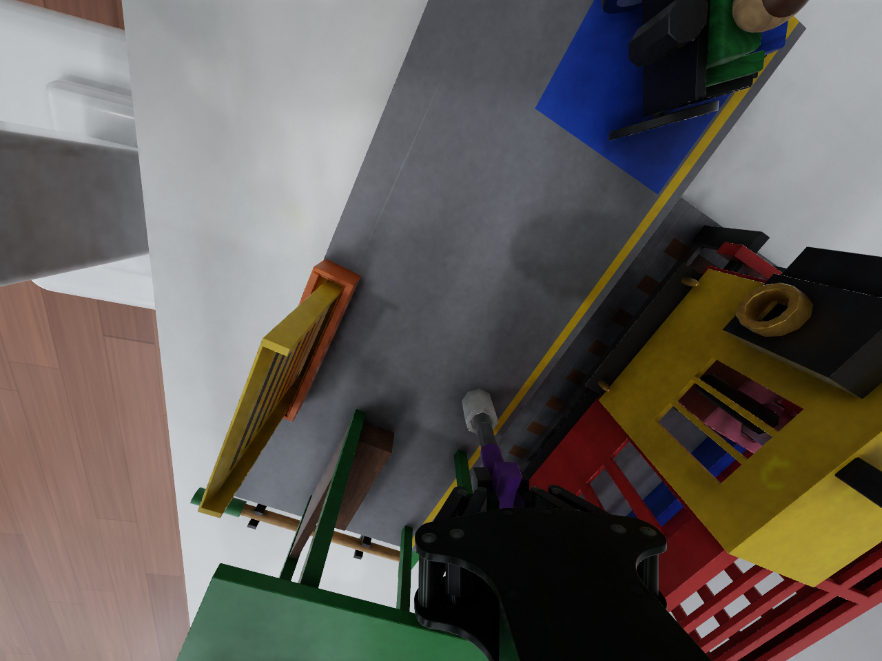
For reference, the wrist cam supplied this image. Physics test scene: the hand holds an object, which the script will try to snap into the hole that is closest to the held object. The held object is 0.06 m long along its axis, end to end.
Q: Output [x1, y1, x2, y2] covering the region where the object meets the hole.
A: [430, 370, 530, 470]
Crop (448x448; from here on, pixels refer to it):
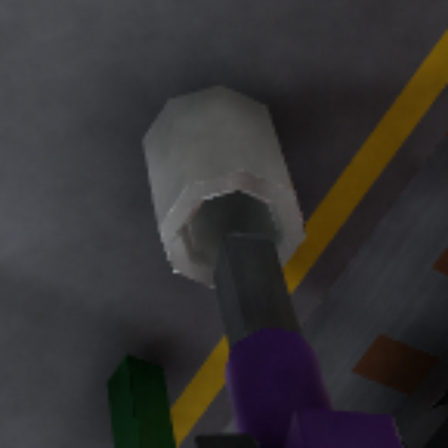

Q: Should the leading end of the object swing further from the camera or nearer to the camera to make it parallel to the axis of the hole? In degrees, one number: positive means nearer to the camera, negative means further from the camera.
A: 0

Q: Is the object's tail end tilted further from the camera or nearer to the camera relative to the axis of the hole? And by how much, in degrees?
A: 0 deg

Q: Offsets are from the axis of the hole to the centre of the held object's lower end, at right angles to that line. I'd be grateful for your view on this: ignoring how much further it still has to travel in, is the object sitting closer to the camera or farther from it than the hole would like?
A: closer

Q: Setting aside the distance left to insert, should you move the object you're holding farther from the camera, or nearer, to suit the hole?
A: Farther
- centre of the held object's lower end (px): [240, 247]
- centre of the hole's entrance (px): [233, 232]
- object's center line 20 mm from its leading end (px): [264, 341]
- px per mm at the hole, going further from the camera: 5.1
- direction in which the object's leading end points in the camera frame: [-0.05, -0.39, 0.92]
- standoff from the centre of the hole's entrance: 6.9 mm
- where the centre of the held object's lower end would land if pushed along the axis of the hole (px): [232, 218]
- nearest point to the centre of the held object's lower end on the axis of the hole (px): [240, 261]
